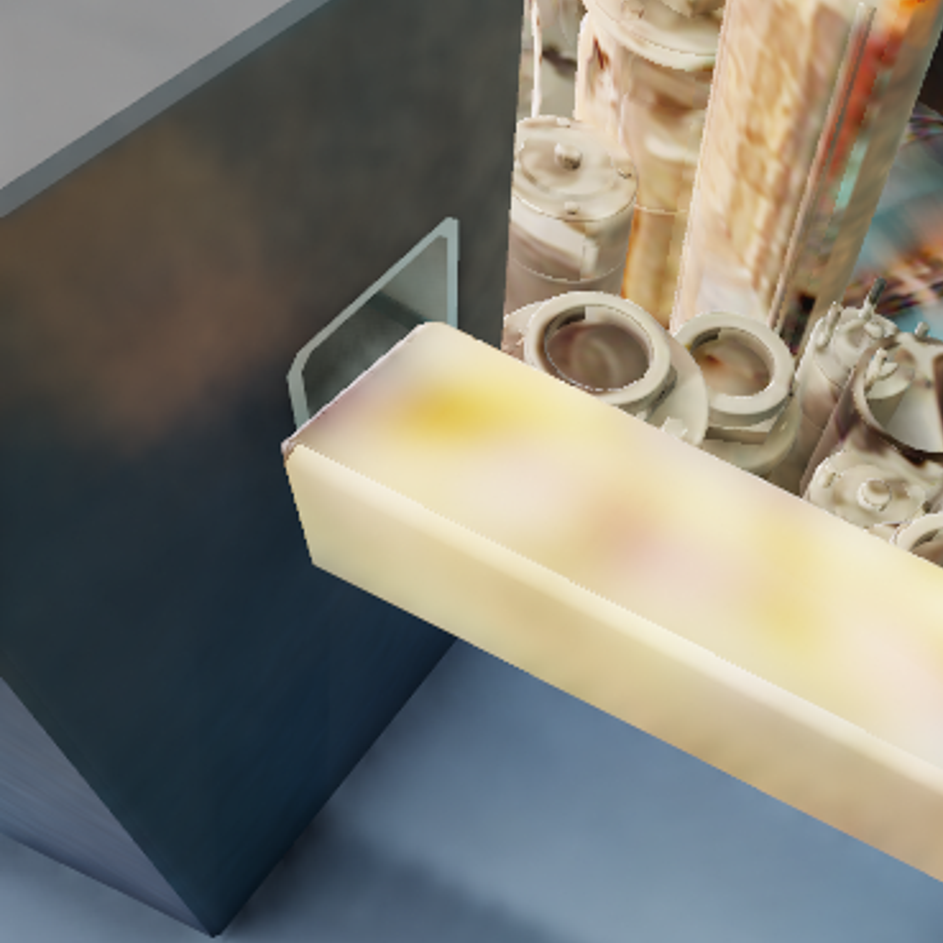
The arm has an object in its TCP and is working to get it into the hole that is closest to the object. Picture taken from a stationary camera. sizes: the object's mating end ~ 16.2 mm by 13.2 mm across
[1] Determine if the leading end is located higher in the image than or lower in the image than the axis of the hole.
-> Lower
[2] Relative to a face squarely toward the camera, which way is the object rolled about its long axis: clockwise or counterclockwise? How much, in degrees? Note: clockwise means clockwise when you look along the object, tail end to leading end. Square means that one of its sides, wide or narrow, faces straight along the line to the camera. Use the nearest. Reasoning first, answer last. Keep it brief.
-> Across its leading end, its midline runs from [284, 509] to [434, 369]
Square to the camera, that would run from [306, 533] to [419, 339]
So it's rolled about 31° clockwise
=> Clockwise, 31°
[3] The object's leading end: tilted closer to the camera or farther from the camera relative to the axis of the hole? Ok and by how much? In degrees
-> Farther, 6°
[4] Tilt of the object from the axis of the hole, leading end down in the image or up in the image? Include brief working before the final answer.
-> Leading end at [363, 435]
30 mm back along its center line: [750, 630]
If it were straight, that would be at [743, 649]
The difference has a component of 20.4 px up in the image
At about 14.06 px/mm, that's 20.4 / 14.06 = 1.5 mm
Its tail end leans asin(1.5 / 30) = 3° that way, so its leading end points down in the image
=> Down
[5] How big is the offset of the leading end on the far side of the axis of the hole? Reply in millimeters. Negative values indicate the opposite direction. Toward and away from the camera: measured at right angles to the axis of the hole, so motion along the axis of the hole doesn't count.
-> -12.4
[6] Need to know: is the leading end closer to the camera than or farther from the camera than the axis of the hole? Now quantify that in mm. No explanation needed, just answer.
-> Closer, 12.4 mm
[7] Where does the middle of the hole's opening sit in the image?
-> [382, 349]
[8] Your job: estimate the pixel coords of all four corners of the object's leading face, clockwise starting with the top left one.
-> [264, 444], [427, 303], [440, 428], [301, 565]
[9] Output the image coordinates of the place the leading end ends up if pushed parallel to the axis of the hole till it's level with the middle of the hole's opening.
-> [269, 382]
